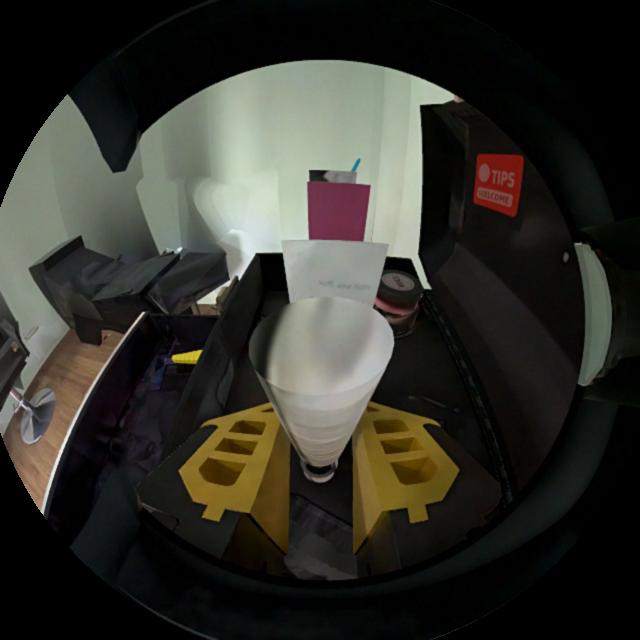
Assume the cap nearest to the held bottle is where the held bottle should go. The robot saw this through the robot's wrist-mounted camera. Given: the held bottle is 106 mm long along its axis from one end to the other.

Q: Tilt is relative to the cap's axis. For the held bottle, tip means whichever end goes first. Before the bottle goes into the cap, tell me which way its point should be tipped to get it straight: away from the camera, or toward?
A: Toward
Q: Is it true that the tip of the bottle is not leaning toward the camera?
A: Yes
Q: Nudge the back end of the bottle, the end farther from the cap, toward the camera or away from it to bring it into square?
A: Away from it
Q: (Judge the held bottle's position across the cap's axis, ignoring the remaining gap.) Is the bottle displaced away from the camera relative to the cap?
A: Yes
